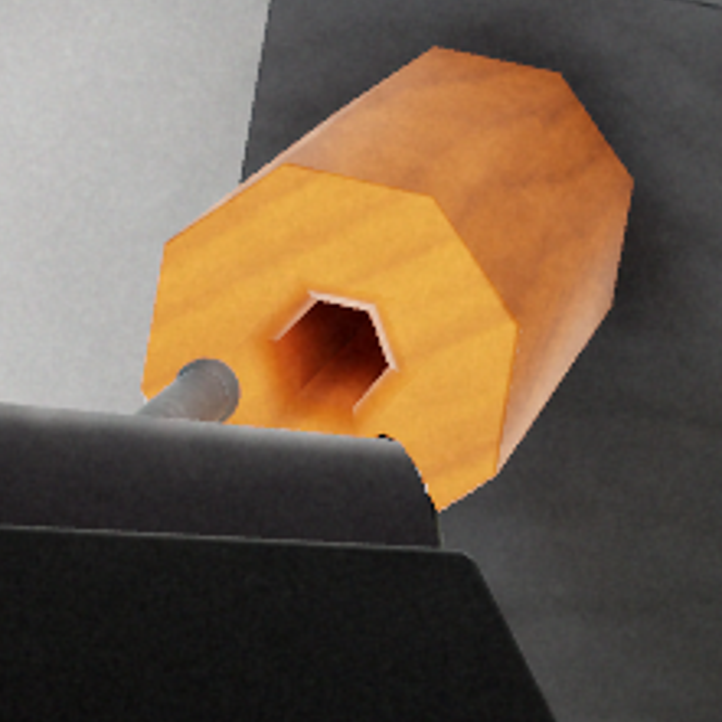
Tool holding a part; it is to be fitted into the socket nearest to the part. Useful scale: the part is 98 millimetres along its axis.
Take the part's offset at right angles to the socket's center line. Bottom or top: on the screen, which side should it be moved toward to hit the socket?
bottom

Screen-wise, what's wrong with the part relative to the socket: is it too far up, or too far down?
It's too far up on the screen.

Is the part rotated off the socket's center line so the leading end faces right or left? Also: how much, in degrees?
Right, 3 degrees
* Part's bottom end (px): (217, 383)
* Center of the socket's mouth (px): (326, 359)
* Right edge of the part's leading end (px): (249, 386)
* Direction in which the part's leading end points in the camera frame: [0.31, -0.08, 0.95]
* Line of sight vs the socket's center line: 19 degrees
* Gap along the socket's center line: 23.4 mm
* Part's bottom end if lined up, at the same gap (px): (222, 467)
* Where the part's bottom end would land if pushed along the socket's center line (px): (321, 285)
